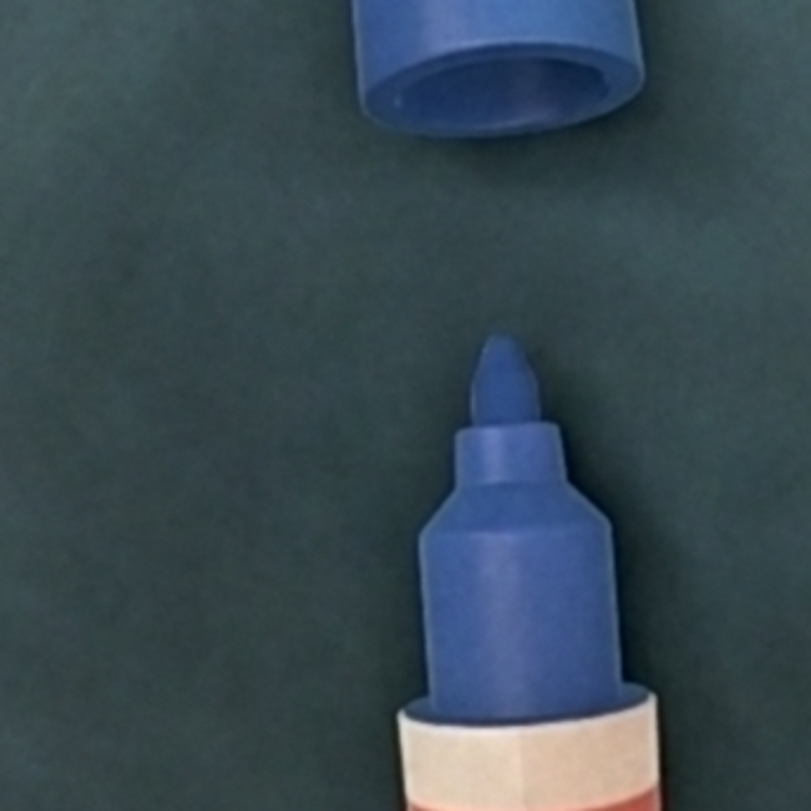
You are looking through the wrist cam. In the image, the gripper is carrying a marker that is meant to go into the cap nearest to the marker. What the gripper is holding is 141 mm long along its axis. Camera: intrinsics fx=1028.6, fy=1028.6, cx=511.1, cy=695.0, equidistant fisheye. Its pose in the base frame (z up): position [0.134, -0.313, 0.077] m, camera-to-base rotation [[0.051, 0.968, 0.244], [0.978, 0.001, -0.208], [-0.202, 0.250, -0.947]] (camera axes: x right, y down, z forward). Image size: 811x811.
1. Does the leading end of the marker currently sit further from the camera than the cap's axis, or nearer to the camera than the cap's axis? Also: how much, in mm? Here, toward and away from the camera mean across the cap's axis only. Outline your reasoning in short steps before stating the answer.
Leading end at [500, 336], cap at [503, 96]
Gap along the axis ≈ 16.4 mm
Pushed straight in, it lands at [477, 115]
Its miss has a component of 16.6 px further from the camera
Scale that way ≈ 4.53 px/mm
Offset = 16.6 / 4.53 = 3.7 mm
Answer: further, 3.7 mm
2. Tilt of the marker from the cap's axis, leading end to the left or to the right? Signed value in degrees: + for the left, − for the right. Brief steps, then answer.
Leading end at [500, 336]
20 mm back along its center line: [520, 621]
If it were straight, that would be at [528, 618]
The difference has a component of 7.2 px to the left
At about 14.23 px/mm, that's 7.2 / 14.23 = 0.5 mm
Its rear end leans asin(0.5 / 20) = 1° that way, so its leading end points to the right
Answer: -1
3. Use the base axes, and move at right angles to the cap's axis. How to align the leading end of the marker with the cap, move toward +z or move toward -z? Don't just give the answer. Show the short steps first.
Move to the right ≈ 1.9 mm, along [-0.05, 0.98, -0.19]
Move further from the camera ≈ -3.7 mm, along [0.01, -0.19, -0.98]
z: 1.9 × -0.19 + -3.7 × -0.98 = 3.3 mm
Answer: +z
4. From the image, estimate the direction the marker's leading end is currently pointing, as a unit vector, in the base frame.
[-1.00, -0.04, -0.08]
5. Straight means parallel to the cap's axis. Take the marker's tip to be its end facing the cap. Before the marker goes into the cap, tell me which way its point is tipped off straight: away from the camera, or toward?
Away
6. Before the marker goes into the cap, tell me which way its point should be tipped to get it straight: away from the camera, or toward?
Toward
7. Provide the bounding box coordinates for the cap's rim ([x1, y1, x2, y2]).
[398, 59, 606, 128]
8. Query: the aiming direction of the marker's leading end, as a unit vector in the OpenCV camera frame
[-0.07, -0.98, -0.16]
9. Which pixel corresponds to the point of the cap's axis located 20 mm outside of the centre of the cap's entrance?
[532, 381]
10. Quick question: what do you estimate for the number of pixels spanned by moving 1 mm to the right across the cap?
15.0
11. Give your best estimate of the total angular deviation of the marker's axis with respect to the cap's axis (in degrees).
5 degrees
